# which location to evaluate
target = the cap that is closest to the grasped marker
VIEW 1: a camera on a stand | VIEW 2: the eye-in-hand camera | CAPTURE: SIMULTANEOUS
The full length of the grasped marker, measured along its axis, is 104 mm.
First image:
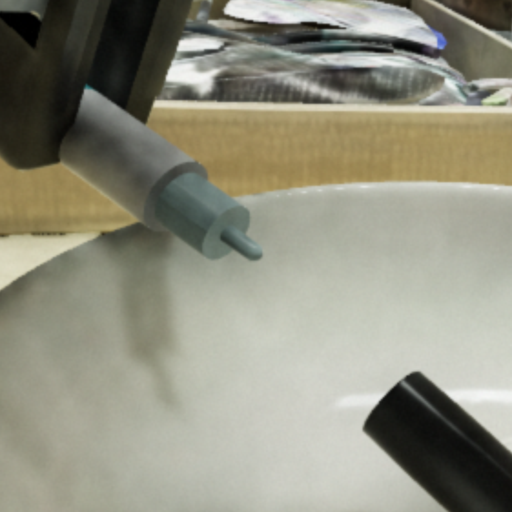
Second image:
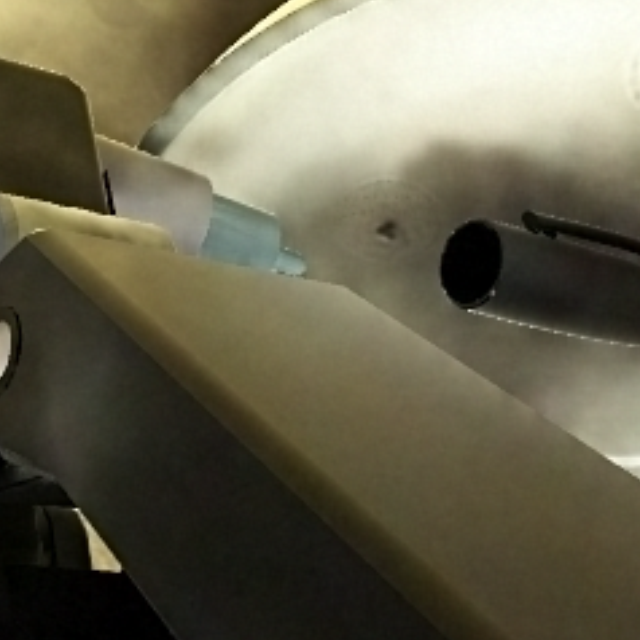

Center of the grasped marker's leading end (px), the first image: (260, 257)
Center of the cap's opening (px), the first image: (390, 400)
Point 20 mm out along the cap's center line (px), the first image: (294, 313)
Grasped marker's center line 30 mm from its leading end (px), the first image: (111, 151)
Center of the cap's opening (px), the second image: (470, 262)
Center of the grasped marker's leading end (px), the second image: (304, 267)
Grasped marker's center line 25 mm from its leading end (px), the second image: (120, 202)
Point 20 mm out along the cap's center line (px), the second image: (353, 233)
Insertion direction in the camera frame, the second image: [0.82, 0.24, 0.51]
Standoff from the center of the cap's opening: 28 mm
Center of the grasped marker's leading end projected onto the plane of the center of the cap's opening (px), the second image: (474, 306)
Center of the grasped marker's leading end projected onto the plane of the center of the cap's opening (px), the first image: (398, 382)

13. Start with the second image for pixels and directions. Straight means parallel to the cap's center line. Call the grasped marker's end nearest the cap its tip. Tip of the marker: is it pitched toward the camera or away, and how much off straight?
Toward, 6°

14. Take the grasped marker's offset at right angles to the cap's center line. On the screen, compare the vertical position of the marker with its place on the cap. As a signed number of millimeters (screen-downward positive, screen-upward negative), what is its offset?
+5 mm

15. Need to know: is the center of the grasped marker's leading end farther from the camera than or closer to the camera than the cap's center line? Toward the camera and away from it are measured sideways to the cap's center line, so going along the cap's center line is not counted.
Closer

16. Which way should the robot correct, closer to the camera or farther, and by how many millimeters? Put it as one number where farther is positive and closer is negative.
+2 mm

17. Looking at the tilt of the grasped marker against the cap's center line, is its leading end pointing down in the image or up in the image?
Down

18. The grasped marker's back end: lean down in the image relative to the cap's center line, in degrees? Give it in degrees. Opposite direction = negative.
-5
